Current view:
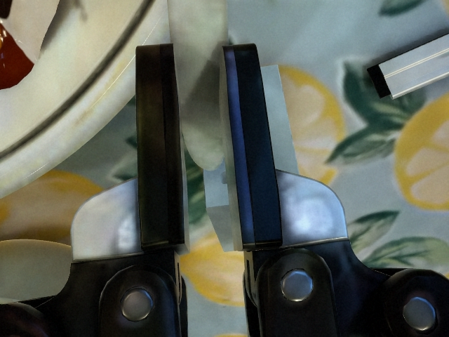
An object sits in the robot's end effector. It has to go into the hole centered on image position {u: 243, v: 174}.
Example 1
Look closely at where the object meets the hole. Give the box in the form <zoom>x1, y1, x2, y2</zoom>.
<zoom>130, 80, 290, 240</zoom>
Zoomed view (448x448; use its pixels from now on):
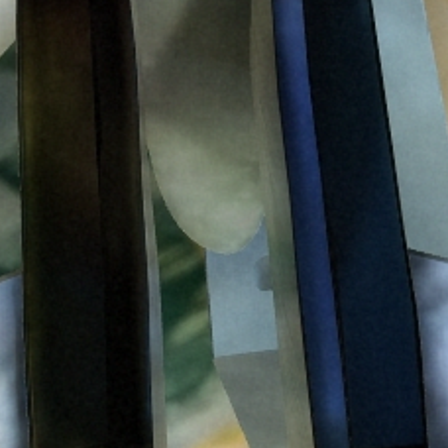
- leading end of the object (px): (224, 249)
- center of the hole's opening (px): (317, 264)
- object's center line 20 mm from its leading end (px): (215, 154)
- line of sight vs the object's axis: 27°
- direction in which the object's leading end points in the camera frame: [0.01, 0.45, 0.89]
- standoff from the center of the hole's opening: 6.5 mm
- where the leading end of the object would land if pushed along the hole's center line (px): (232, 273)
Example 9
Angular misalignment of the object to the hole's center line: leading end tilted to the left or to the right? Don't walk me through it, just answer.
left
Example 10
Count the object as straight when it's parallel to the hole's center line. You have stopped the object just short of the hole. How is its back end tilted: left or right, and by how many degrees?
Right, 5°
